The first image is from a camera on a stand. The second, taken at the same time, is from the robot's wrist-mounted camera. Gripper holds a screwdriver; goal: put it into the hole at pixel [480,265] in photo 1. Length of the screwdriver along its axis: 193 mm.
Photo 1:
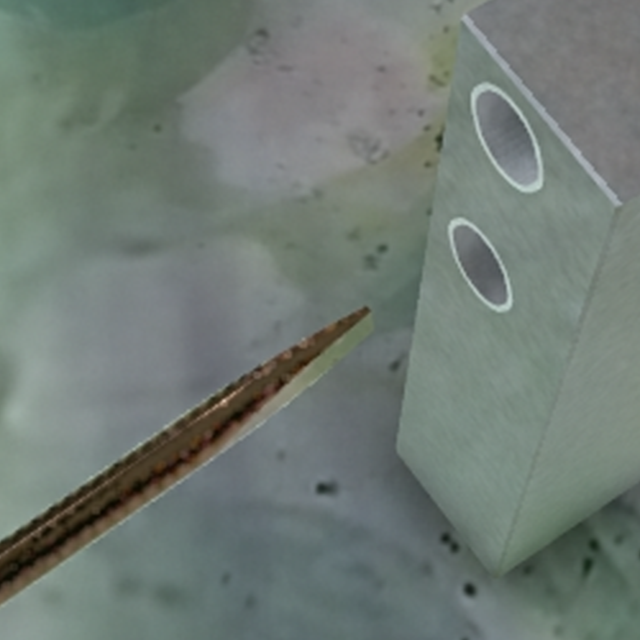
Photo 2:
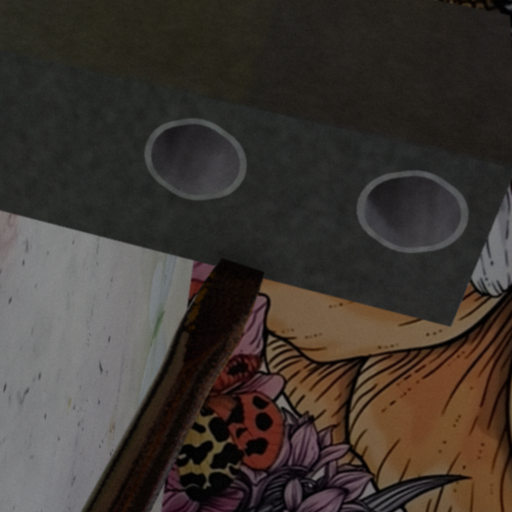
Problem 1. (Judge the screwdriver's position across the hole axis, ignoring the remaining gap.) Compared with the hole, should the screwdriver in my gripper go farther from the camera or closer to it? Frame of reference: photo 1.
It should go farther from the camera.
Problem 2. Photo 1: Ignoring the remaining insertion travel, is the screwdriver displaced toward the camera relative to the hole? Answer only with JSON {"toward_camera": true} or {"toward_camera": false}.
{"toward_camera": true}
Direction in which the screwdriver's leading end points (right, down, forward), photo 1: [0.78, -0.58, 0.22]
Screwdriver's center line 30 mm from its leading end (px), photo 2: [148, 448]
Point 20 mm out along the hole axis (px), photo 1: [327, 359]
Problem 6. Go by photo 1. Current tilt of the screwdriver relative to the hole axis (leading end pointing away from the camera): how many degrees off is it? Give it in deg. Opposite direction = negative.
-6
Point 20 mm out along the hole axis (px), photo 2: [158, 251]
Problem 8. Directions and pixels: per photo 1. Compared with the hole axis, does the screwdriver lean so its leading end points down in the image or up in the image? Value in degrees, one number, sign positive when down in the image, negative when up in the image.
-3
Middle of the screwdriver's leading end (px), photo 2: [242, 267]
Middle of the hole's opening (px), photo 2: [195, 160]
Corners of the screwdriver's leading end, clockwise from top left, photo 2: [220, 256], [266, 271], [264, 279], [218, 264]
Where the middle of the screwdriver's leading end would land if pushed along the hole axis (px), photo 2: [264, 191]
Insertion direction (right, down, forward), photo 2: [0.30, -0.56, 0.77]
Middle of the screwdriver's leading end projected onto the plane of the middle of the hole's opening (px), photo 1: [499, 239]
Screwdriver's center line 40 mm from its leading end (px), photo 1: [34, 550]
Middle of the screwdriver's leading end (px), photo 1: [370, 318]
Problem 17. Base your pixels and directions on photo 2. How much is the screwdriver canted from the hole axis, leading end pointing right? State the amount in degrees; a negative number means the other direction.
7
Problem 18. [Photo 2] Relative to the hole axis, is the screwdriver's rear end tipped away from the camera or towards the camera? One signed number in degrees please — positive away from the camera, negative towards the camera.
1
